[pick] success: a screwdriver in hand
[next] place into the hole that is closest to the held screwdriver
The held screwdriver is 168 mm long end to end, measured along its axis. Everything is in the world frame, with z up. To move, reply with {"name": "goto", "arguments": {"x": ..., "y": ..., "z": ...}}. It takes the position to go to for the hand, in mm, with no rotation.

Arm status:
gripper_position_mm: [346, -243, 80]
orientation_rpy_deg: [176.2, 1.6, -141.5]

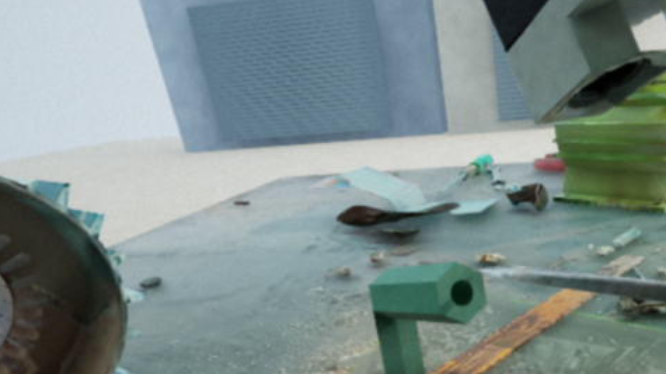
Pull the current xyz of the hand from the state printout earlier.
[346, -243, 80]
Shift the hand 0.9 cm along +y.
{"name": "goto", "arguments": {"x": 346, "y": -234, "z": 80}}
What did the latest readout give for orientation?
[176.2, 1.6, -141.5]
